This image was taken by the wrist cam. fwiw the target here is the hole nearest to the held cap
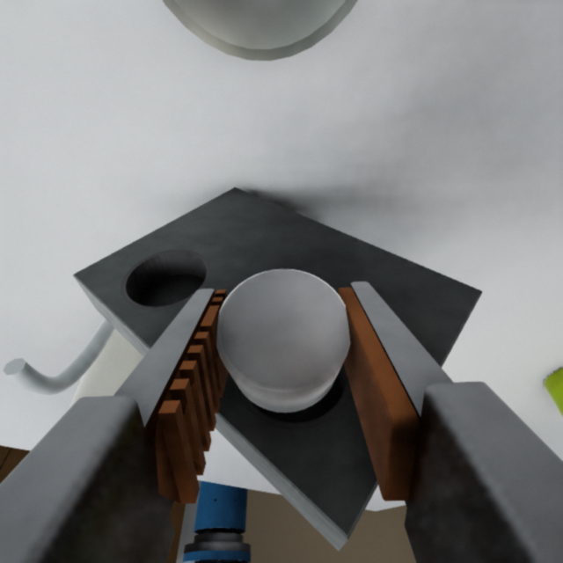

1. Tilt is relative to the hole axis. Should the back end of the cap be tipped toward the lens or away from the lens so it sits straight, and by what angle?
Away from the lens, 14°

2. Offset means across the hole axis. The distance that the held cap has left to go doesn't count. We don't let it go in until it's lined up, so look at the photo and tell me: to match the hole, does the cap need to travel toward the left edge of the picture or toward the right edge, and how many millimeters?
Toward the right edge, 2.1 mm

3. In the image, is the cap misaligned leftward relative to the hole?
Yes
